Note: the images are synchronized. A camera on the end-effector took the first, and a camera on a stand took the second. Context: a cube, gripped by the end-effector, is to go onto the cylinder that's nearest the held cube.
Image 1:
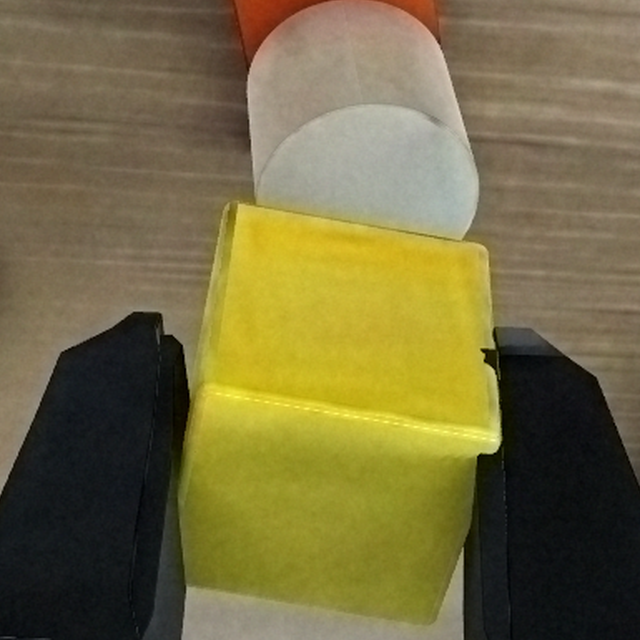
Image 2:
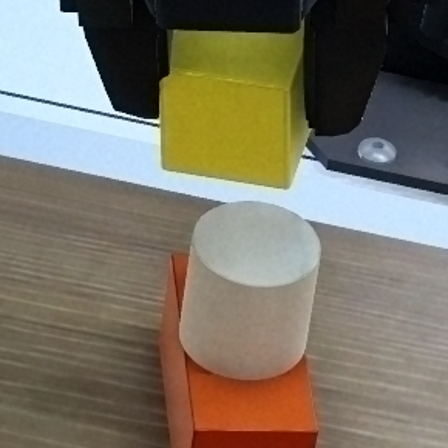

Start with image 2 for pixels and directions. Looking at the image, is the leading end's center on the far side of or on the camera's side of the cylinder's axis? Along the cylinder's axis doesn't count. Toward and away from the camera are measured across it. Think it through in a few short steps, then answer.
Image 2: leading end at [240, 139], cylinder at [257, 242]
Image 1: leading end at [333, 316], cylinder at [368, 200]
Let g be the gap along the axis, d the offset away from image 2's camera, and s the offset to the right in image 2
s ≈ -7.2 mm
In image 2 it looks 22.0 mm out along the axis: 0.76 g + 0.65 d = 22.0
In image 1 it looks 12.4 mm out along the axis: 0.59 g - 0.79 d + 0.17 s = 12.4
Solving: g = 26.7 mm, d = 2.7 mm
=> far side
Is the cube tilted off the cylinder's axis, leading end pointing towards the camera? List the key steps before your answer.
If it were straight, the cube would be seen about 51° from end-on
It's seen about 50° from end-on
Its rear end leans 51 - 50 = 1° towards the camera, so its leading end points away from the camera
=> no
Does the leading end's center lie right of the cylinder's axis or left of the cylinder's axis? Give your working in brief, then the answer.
Leading end at [240, 139], cylinder at [257, 242]
Gap along the axis ≈ 26.7 mm
Pushed straight on, it lands at [227, 229]
Its miss has a component of 31.7 px left
Scale that way ≈ 4.38 px/mm
Offset = 31.7 / 4.38 = 7.2 mm
=> left
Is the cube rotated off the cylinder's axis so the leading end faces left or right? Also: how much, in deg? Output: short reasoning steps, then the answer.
Leading end at [240, 139]
20 mm back along its center line: [239, 69]
If it were straight, that would be at [251, 68]
The difference has a component of 10.8 px left
At about 4.59 px/mm, that's 10.8 / 4.59 = 2.4 mm
Its rear end leans asin(2.4 / 20) = 7° that way, so its leading end points right
=> 7° right
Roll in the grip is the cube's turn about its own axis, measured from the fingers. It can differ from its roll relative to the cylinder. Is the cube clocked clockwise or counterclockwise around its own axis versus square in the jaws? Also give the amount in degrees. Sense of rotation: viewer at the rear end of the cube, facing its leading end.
11° clockwise
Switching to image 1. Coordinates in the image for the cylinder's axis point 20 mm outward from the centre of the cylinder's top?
[386, 297]
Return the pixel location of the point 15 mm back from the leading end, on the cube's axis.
[328, 411]
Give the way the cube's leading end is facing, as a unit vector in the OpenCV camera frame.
[0.08, -0.54, 0.84]
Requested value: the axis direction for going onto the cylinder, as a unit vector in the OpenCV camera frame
[-0.04, -0.52, 0.86]
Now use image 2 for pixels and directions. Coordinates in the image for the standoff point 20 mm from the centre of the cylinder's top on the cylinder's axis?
[267, 175]
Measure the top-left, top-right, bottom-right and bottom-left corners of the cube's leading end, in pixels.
[192, 88], [319, 108], [290, 192], [159, 171]
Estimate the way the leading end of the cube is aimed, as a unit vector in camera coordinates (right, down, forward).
[-0.04, 0.71, 0.70]
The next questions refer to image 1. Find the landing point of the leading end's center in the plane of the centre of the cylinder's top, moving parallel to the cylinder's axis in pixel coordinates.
[315, 184]
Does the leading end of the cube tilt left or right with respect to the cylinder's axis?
right
